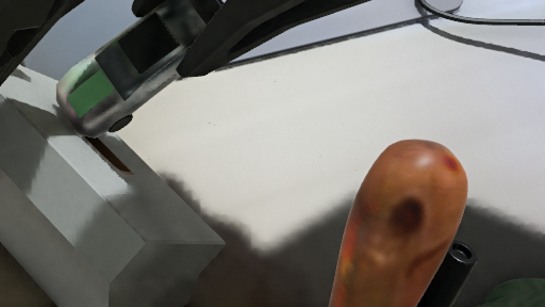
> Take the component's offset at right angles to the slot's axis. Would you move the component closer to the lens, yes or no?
No

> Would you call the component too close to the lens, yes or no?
Yes

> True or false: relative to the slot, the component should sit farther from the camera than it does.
True

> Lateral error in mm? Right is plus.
-13.0 mm

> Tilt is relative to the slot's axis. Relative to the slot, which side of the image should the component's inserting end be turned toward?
Right

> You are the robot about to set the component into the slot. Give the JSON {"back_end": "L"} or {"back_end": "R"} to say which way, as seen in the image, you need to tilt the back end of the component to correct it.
{"back_end": "L"}
